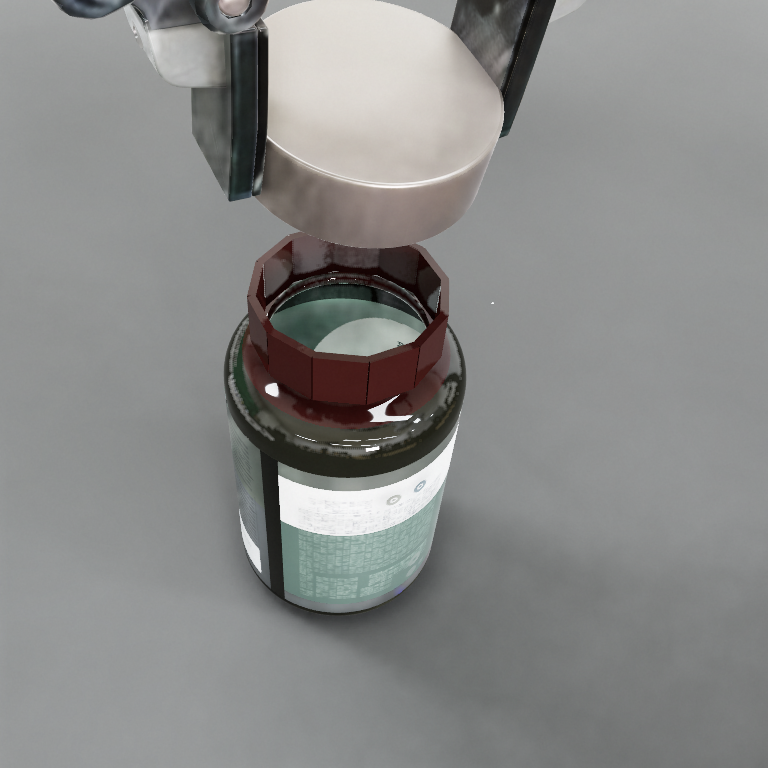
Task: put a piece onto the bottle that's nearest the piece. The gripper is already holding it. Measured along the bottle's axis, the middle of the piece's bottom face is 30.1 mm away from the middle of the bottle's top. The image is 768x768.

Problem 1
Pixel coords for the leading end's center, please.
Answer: x=359, y=151

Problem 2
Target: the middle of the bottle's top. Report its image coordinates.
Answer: x=350, y=287

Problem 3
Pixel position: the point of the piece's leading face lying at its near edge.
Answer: x=352, y=247

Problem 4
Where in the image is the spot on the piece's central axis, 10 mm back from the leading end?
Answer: x=366, y=115

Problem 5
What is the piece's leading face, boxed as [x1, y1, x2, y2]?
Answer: [232, 66, 480, 249]

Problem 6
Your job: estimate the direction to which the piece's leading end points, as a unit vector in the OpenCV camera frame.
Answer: [-0.17, 0.50, 0.85]

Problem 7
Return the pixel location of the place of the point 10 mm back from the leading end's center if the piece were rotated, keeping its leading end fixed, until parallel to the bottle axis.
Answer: x=361, y=109

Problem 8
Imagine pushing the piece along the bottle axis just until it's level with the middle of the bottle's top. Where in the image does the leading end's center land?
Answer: x=353, y=257

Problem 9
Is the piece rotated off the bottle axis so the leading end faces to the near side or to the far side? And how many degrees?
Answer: 10° to the far side

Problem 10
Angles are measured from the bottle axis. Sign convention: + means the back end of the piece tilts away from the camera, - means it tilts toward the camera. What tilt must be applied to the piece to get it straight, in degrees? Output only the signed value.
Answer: +10

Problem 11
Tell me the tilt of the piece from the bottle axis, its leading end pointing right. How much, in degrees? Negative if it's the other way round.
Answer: -6

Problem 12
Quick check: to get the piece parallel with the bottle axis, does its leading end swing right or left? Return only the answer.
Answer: Right

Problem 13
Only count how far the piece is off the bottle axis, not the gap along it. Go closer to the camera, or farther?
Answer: Closer.

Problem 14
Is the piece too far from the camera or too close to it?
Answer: Too far from the camera, by 11 mm.

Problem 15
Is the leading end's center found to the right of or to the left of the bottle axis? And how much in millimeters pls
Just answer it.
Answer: 1 mm right

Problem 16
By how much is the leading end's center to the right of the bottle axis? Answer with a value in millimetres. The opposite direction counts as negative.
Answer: 1
